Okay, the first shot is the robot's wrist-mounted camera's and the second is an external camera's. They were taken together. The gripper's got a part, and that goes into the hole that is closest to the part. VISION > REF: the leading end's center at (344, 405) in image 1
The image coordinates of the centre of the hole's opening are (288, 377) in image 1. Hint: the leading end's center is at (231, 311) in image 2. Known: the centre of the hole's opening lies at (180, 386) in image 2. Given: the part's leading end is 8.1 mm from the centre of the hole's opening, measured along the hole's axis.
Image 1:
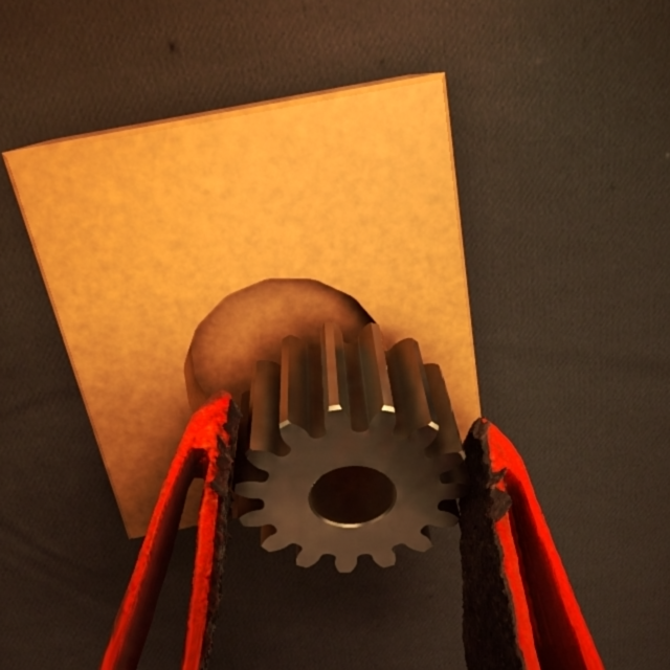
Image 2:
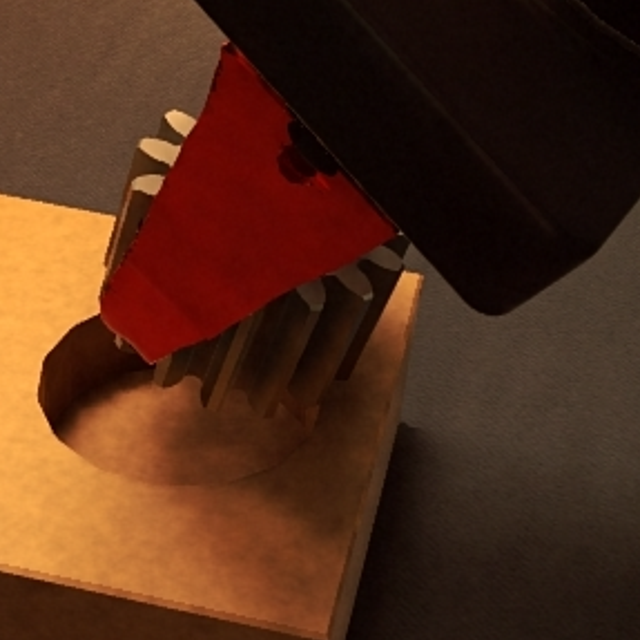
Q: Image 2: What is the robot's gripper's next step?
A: Tilt the part's rear end 12° left and 8° away from the camera, pivoting on its leading end. Move the part 7.4 mm left and 9.0 mm toward the camera. Then slide it straight in.
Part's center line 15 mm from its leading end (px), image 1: (349, 456)
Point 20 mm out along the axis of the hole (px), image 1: (292, 419)
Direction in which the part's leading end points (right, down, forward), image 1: [-0.04, -0.56, 0.82]
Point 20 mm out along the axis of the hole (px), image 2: (184, 283)
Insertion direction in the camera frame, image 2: [-0.07, 0.71, 0.70]
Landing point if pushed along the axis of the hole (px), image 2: (229, 351)
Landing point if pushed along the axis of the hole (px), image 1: (340, 389)
